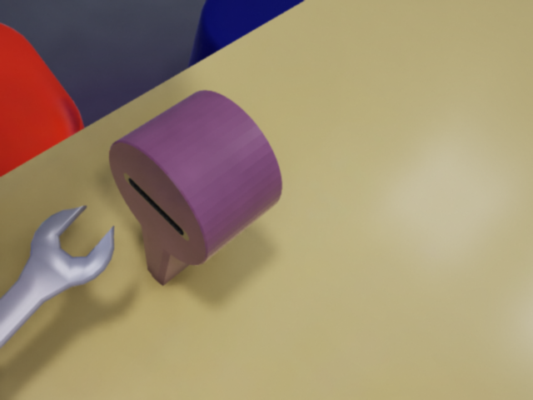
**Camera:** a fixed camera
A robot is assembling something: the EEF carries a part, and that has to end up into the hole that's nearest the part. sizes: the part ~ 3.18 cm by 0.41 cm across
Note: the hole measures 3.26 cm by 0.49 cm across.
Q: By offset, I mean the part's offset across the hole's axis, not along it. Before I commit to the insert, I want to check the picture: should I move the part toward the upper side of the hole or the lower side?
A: Move it toward the lower side in the picture.
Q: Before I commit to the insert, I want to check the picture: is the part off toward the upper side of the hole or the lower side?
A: It's off toward the upper side in the picture.
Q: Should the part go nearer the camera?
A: Yes
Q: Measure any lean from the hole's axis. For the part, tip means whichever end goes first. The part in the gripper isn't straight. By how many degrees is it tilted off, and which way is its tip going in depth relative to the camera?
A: 7°, tip toward the camera
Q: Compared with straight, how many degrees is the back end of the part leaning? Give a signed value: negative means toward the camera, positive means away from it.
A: +7°
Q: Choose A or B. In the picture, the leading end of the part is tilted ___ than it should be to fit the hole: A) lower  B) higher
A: B
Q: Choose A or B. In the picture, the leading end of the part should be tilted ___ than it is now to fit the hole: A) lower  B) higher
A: A
